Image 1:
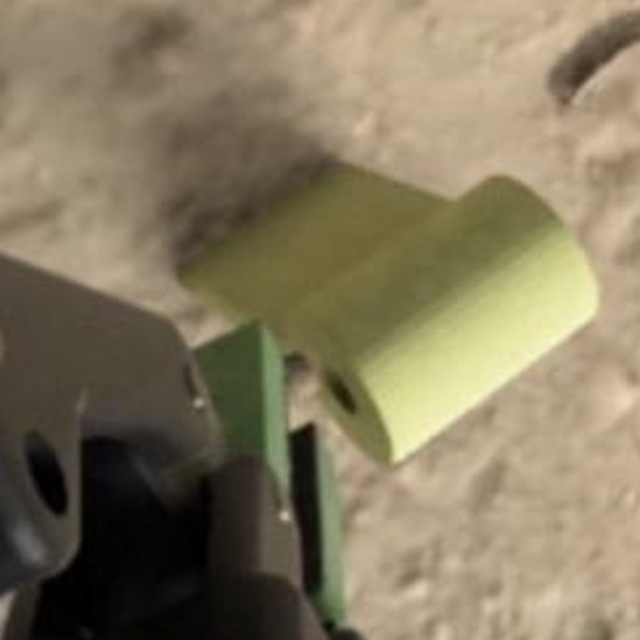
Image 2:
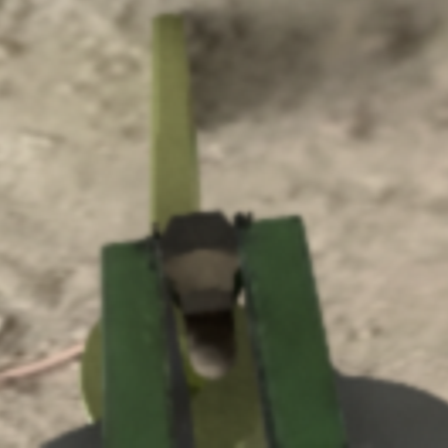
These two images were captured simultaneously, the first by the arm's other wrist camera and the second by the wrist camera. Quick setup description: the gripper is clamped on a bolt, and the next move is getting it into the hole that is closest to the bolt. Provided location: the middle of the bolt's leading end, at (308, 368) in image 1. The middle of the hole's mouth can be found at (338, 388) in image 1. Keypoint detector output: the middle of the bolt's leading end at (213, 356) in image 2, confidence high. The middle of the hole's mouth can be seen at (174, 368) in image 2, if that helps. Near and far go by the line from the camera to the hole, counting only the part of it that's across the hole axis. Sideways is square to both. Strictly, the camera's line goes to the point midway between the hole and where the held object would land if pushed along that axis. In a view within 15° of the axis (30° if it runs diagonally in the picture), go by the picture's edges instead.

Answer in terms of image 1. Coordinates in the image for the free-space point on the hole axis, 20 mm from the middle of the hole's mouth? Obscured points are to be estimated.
(217, 474)

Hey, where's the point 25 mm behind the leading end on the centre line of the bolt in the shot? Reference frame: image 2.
(200, 249)

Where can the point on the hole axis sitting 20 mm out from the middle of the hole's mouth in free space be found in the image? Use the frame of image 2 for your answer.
(161, 296)

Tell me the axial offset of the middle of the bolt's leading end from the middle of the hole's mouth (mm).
2.5 mm

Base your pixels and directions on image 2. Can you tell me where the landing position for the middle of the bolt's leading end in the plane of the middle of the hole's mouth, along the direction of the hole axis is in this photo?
(214, 365)

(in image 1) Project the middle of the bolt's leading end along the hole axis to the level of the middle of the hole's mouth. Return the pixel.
(323, 358)

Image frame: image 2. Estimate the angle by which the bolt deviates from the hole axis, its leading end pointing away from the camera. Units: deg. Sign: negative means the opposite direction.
-3

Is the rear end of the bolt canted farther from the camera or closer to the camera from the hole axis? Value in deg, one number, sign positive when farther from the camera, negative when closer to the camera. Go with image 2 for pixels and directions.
3

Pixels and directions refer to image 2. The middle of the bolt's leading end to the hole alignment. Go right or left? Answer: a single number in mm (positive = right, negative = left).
-5.0

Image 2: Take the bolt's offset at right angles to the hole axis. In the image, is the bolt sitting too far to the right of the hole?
Yes
